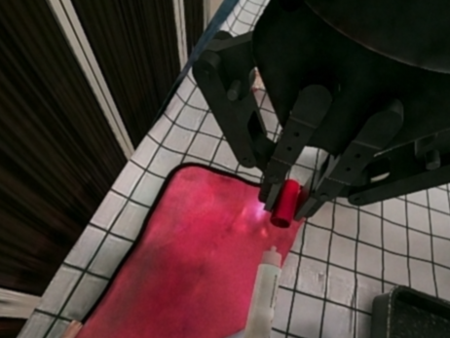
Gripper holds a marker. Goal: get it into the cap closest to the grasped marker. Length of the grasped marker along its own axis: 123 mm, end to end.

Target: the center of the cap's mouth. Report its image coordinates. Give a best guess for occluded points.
(280, 223)
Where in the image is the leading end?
(274, 246)
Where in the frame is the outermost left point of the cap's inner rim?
(270, 220)
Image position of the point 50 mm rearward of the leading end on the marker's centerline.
(259, 322)
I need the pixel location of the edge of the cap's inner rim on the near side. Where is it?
(281, 218)
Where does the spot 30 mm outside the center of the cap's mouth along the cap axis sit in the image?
(269, 261)
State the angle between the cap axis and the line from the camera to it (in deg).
61.5 degrees
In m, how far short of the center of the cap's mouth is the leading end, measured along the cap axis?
0.0190 m
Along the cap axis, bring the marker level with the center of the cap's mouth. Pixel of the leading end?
(280, 222)
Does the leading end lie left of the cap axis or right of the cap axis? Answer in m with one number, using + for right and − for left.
0.0002
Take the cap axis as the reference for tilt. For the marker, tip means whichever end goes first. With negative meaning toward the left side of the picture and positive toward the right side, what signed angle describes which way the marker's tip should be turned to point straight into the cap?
+4.5°
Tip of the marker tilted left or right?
Left
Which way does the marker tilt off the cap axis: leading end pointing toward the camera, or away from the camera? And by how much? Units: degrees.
toward, 2.0 degrees
